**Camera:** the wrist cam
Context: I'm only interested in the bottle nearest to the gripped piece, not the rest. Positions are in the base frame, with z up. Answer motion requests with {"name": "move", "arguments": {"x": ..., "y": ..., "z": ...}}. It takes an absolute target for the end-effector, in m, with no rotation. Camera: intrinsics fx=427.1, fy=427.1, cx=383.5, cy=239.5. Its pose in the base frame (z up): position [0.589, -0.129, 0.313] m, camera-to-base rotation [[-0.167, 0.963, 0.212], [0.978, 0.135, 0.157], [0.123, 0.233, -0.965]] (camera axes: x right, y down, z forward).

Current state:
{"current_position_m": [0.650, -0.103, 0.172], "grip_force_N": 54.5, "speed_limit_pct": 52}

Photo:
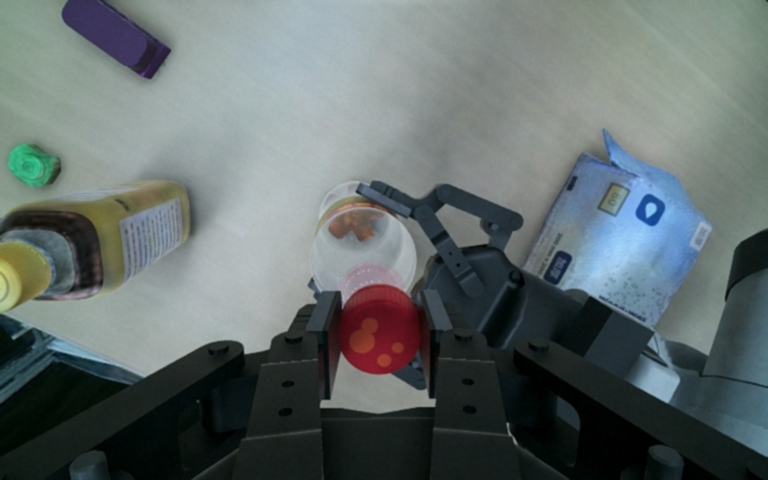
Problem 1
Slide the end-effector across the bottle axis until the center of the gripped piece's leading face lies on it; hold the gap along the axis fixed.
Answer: {"name": "move", "arguments": {"x": 0.655, "y": -0.102, "z": 0.172}}
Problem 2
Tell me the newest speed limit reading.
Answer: 52%
